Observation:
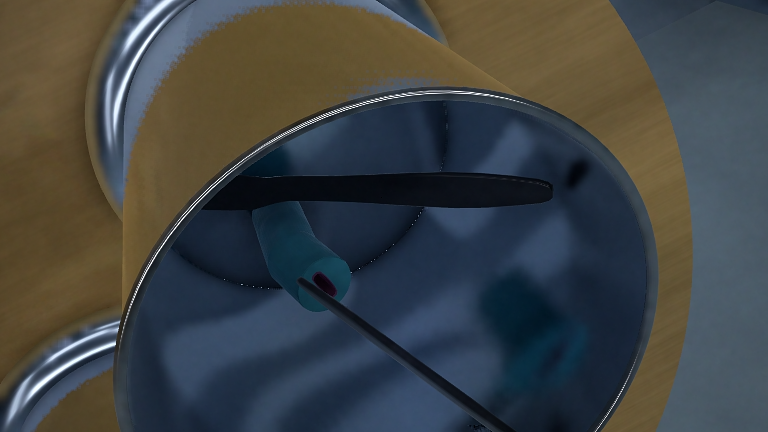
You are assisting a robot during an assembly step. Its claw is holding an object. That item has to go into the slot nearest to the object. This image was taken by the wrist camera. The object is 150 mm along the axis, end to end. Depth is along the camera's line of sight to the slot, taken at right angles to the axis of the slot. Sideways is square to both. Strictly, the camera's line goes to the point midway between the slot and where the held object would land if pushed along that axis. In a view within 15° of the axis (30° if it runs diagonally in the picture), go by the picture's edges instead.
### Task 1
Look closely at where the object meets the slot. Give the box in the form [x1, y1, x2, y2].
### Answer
[180, 180, 390, 390]
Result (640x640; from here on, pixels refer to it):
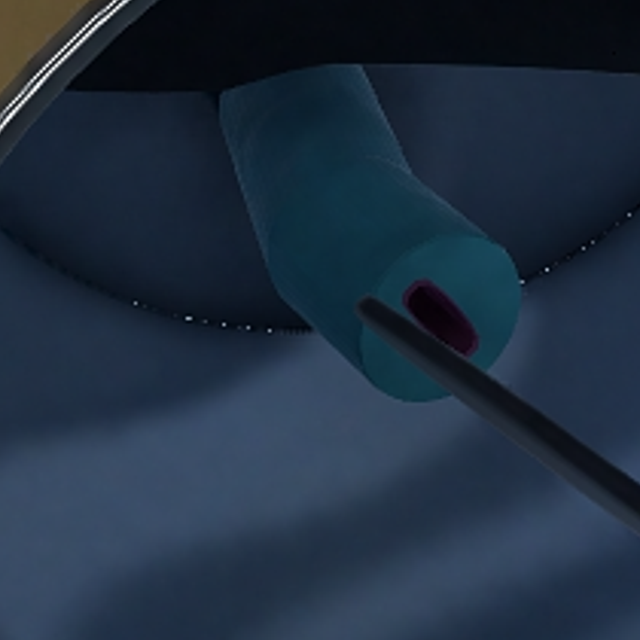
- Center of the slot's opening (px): (442, 320)
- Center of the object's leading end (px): (371, 312)
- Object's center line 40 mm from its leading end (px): (602, 481)
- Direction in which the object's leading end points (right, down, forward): [-0.59, -0.31, 0.74]
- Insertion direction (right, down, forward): [-0.56, -0.37, 0.74]
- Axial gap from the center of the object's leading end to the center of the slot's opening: 10.3 mm
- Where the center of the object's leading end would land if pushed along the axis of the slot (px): (324, 269)
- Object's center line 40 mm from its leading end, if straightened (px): (587, 510)
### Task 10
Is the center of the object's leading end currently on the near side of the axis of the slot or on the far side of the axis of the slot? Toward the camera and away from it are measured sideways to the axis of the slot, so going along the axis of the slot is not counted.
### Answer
Near side
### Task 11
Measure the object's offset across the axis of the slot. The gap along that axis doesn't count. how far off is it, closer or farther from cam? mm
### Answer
closer, 17.2 mm
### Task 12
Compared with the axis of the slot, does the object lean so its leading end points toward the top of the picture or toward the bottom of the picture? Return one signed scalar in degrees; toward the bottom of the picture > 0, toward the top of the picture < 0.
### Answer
4
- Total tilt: 4 degrees
